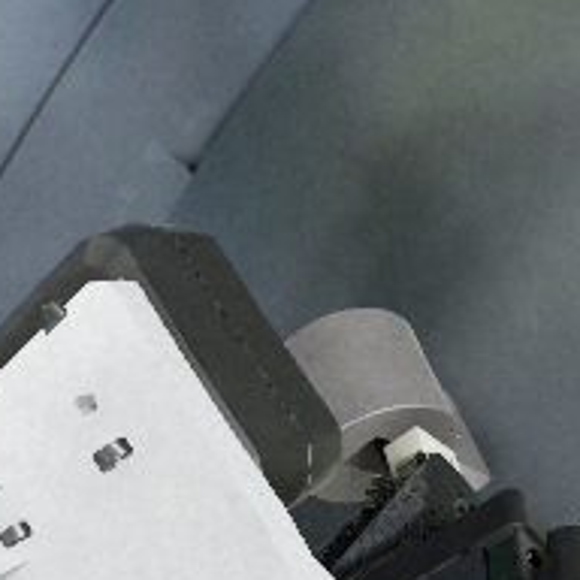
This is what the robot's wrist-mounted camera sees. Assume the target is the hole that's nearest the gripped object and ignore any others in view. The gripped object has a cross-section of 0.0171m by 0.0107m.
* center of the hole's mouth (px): (382, 457)
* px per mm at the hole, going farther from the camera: 1.9
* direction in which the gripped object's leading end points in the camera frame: [-0.22, -0.57, 0.79]
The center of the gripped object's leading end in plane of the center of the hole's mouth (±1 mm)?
no
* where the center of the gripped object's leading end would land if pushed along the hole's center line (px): (413, 436)
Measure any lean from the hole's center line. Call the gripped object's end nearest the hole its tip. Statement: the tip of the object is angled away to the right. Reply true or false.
true
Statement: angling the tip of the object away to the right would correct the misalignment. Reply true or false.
false
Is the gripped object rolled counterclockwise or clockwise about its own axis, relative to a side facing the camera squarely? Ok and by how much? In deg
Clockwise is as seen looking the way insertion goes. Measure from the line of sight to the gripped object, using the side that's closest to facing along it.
25° counterclockwise
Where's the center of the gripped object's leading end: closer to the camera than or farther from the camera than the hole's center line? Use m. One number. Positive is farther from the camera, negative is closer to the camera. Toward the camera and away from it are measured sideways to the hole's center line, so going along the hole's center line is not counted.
-0.004
